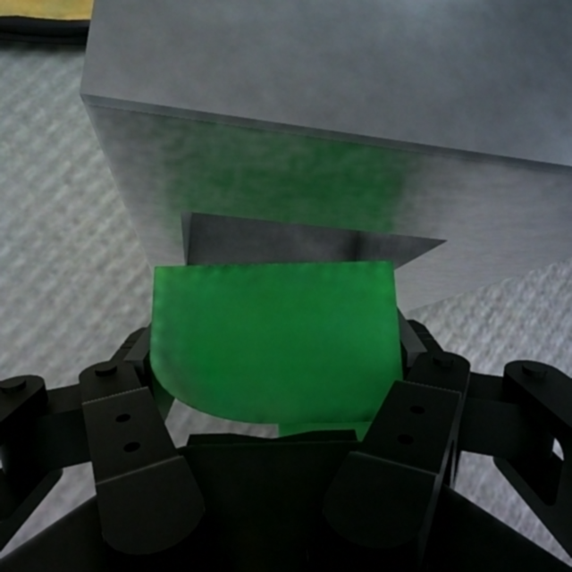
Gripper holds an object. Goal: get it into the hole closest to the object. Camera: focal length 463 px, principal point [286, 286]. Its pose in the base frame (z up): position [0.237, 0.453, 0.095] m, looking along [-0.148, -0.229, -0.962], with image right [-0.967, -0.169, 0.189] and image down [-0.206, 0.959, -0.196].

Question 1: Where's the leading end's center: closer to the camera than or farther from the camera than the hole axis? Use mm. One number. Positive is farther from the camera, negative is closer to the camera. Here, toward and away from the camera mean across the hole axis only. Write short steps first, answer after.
Leading end at [277, 292], hole at [292, 261]
Gap along the axis ≈ 6.5 mm
Pushed straight in, it lands at [278, 273]
Its miss has a component of 13.0 px farther from the camera
Scale that way ≈ 0.79 px/mm
Offset = 13.0 / 0.79 = 16.5 mm
Answer: 16.5

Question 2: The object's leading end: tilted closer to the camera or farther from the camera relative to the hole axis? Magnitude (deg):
3° farther

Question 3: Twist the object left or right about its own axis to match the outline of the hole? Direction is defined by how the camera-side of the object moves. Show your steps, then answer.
Across its leading end, its midline runs from [182, 295] to [372, 290]
Matched to the hole, that would run from [179, 290] to [367, 295]
So it's rolled about 12° left
Answer: Right

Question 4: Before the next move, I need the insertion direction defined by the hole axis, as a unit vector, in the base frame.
[0.13, -0.99, 0.00]

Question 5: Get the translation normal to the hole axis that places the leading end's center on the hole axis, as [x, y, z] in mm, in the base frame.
[-1.3, -0.2, 17.1]

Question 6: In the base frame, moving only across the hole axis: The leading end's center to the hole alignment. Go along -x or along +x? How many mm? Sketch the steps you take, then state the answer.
Move right ≈ 4.3 mm, along [-0.98, -0.12, 0.18]
Move farther from the camera ≈ -16.6 mm, along [-0.17, -0.02, -0.98]
x: 4.3 × -0.98 + -16.6 × -0.17 = -1.4 mm
Answer: 1.4 mm -x

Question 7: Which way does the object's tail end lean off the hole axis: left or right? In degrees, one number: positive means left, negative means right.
-4

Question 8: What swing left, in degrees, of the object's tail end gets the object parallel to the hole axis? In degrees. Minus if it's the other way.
4

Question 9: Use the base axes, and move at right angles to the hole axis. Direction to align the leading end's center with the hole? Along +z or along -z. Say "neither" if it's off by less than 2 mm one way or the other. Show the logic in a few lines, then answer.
Move right ≈ 4.3 mm, along [-0.98, -0.12, 0.18]
Move farther from the camera ≈ -16.6 mm, along [-0.17, -0.02, -0.98]
z: 4.3 × 0.18 + -16.6 × -0.98 = 17.0 mm
Answer: +z

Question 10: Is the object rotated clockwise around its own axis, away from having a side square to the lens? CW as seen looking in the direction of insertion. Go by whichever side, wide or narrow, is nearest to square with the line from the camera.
No
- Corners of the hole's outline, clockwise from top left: [180, 210], [448, 240], [357, 290], [185, 275]
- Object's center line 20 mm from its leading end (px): [278, 354]
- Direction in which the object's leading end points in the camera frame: [-0.02, -0.97, 0.26]
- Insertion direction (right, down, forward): [0.05, -0.98, 0.21]
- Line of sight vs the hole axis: 75°
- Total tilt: 5°
